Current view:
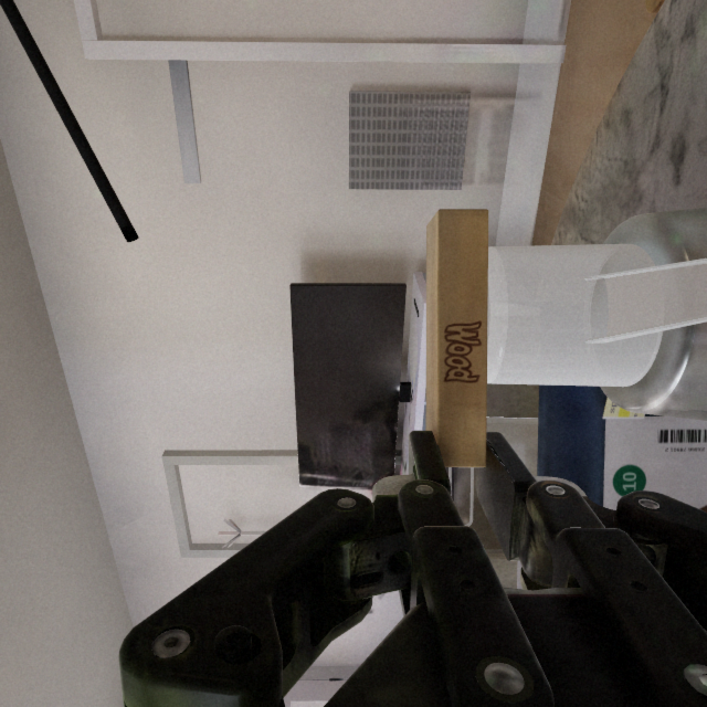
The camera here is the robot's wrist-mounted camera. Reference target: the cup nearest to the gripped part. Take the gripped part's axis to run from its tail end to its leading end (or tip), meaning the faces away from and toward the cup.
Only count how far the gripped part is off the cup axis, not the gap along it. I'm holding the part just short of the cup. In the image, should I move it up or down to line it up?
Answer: up
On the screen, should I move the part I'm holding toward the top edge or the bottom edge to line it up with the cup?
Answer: top
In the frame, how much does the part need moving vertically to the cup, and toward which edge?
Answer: 7.4 mm, toward the top edge
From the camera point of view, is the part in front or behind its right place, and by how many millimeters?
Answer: In front, 9.5 mm
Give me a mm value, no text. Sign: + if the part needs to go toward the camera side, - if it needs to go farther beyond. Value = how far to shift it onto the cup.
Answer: -9.5
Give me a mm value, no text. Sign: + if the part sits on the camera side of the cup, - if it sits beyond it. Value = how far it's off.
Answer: 9.5
